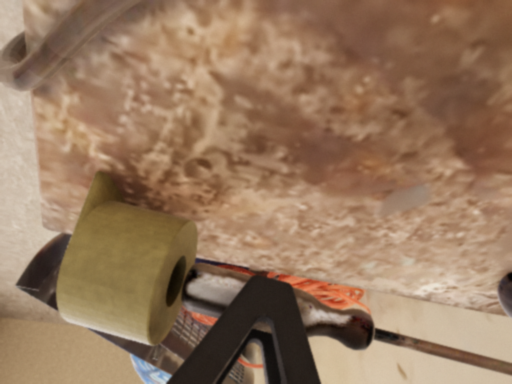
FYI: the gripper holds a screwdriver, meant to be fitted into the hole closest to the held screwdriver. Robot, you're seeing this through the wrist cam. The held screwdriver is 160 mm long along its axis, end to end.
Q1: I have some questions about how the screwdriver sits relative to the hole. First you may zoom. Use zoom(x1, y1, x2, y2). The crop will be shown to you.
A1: zoom(110, 104, 390, 384)
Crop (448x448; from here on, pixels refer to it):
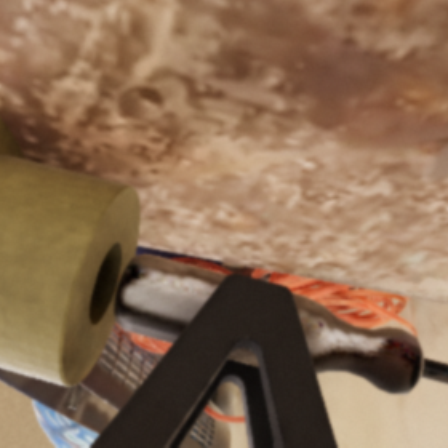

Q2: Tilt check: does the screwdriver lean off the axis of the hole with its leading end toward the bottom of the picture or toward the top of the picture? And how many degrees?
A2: 0 degrees

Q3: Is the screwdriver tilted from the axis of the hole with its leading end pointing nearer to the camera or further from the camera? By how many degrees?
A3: 1 degree nearer
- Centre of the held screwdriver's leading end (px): [119, 286]
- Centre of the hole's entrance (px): [106, 282]
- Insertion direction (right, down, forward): [-0.97, -0.22, 0.10]
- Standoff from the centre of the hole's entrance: 0.36 cm
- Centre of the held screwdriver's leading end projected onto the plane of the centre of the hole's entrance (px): [105, 282]
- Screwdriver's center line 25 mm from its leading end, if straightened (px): [224, 314]
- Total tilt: 1 degree
